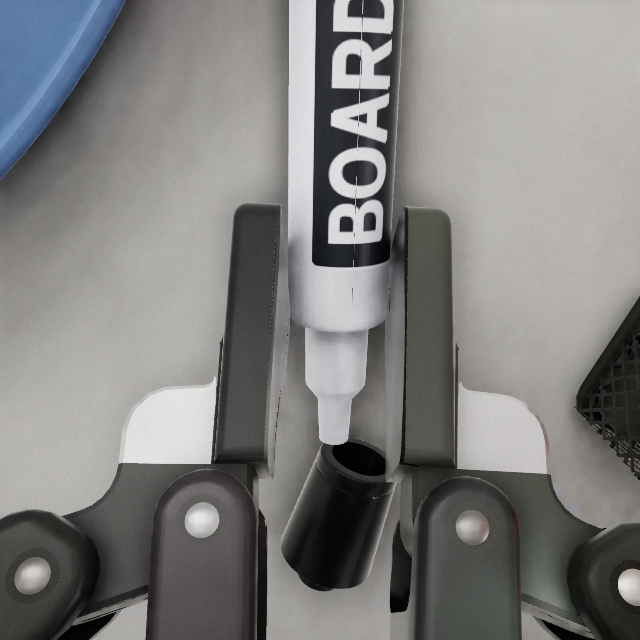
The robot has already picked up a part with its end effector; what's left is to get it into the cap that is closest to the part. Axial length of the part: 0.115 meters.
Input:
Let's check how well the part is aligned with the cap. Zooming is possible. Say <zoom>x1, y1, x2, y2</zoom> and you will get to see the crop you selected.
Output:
<zoom>230, 240, 510, 520</zoom>
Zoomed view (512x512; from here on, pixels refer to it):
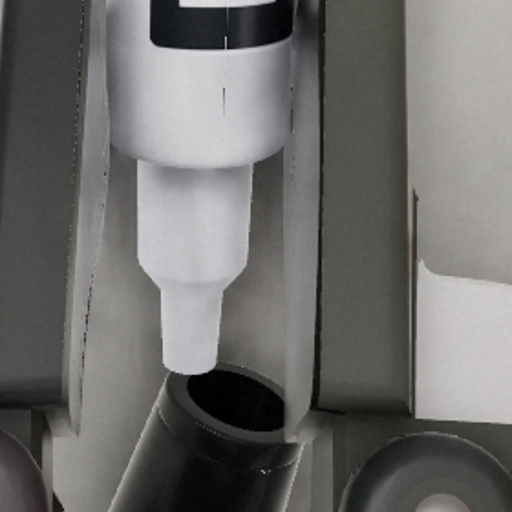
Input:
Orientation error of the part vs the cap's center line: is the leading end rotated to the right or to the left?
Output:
right
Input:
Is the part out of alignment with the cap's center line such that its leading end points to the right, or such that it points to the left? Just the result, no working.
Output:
right
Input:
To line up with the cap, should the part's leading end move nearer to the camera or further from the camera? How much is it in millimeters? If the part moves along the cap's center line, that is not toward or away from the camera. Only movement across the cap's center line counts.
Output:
3.9 mm further
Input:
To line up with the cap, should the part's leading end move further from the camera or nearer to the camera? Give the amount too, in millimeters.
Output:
3.9 mm further
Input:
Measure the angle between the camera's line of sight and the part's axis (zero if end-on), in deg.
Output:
61
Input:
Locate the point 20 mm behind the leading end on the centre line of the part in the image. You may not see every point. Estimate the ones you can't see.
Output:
x=194, y=180
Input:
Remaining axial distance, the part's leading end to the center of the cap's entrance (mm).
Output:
3.2 mm
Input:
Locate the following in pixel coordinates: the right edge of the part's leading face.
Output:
x=215, y=373
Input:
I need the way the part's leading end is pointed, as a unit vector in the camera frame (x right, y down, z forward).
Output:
[-0.02, 0.94, 0.33]
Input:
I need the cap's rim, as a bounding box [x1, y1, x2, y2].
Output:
[187, 369, 288, 432]
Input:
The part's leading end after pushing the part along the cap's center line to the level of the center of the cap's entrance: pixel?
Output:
x=179, y=398
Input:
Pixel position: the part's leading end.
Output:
x=189, y=370
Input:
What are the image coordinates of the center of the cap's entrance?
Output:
x=238, y=399
